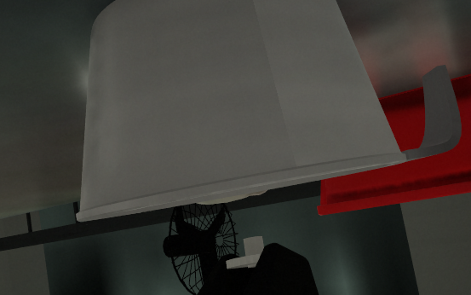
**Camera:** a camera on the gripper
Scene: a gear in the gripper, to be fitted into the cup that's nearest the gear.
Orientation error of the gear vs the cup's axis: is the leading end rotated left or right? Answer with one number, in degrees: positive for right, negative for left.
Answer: 2
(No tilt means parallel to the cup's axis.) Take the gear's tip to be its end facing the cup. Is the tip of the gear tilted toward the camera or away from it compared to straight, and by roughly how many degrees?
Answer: Away from the camera, 10°
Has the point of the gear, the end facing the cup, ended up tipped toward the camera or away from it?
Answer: Away from it
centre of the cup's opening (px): [245, 192]
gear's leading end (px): [252, 237]
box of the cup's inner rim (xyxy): [89, 163, 395, 220]
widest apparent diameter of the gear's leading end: 19 px
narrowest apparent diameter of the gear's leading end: 2 px
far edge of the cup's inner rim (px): [245, 193]
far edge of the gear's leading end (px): [252, 238]
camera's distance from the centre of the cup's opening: 14.1 cm
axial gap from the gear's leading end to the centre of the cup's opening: 12.7 mm
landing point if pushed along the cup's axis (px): [244, 191]
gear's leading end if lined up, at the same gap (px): [253, 235]
